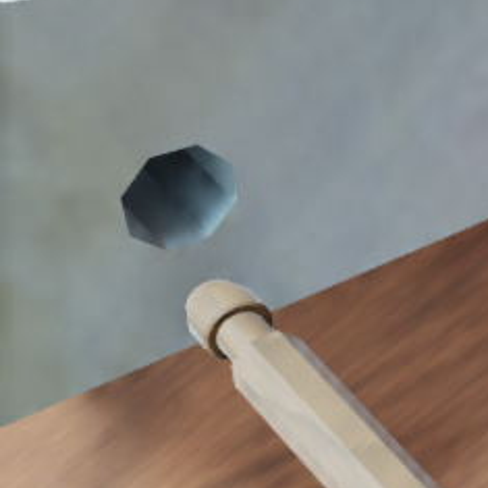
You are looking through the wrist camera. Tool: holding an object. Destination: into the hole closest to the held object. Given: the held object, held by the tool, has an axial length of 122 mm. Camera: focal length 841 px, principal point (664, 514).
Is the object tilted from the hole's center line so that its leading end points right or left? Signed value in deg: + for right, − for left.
1
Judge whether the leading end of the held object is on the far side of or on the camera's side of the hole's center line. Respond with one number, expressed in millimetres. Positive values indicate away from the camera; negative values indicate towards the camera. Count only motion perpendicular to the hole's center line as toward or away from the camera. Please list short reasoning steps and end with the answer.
Leading end at (210, 299), hole at (182, 199)
Gap along the axis ≈ 15.8 mm
Pushed straight in, it lands at (125, 212)
Its miss has a component of 25.0 px towards the camera
Scale that way ≈ 6.86 px/mm
Offset = 25.0 / 6.86 = 3.6 mm
Answer: -3.6
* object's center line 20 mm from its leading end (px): (314, 412)
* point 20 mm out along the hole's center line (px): (287, 305)
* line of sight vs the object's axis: 47°
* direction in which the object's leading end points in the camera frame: [-0.69, -0.68, 0.25]
